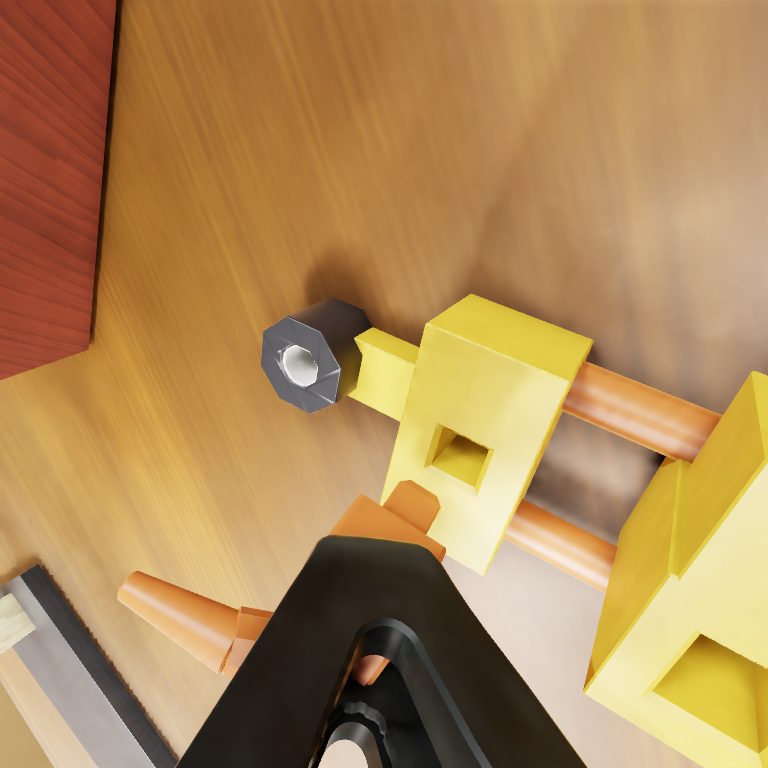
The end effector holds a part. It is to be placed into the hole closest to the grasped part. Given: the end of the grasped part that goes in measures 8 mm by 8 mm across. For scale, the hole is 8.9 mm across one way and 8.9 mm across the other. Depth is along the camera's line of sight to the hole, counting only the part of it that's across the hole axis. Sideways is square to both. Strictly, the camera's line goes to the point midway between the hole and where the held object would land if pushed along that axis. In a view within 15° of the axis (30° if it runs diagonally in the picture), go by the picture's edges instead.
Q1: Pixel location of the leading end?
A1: [418, 497]
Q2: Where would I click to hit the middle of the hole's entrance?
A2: [456, 460]
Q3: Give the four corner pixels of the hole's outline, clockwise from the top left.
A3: [439, 426], [490, 451], [474, 493], [426, 468]
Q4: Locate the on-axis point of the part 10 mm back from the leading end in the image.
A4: [395, 534]
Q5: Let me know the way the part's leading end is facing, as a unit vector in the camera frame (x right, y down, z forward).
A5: [0.41, -0.41, 0.82]
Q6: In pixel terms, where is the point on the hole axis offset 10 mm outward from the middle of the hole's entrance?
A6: [432, 490]
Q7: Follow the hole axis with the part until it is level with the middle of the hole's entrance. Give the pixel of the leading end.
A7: [432, 479]
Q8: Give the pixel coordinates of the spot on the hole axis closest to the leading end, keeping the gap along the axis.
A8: [442, 478]
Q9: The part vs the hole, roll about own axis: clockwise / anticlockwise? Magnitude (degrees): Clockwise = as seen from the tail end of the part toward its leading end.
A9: Clockwise, 10°
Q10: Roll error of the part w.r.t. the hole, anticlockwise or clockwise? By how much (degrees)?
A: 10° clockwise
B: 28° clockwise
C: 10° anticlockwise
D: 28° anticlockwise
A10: A
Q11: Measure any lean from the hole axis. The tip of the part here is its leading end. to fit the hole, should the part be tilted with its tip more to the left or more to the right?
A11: right
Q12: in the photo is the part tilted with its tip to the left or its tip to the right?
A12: left
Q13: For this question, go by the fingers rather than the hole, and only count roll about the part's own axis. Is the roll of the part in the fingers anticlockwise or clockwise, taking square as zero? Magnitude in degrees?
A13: Clockwise, 8°
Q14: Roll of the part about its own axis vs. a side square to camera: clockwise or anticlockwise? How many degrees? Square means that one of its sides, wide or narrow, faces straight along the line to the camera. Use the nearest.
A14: Anticlockwise, 1°
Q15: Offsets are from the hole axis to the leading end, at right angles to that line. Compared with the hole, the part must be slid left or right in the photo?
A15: Right
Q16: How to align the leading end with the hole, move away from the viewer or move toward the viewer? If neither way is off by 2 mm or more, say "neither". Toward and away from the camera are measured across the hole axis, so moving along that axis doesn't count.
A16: Toward
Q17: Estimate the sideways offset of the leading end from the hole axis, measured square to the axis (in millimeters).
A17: 7.1 mm
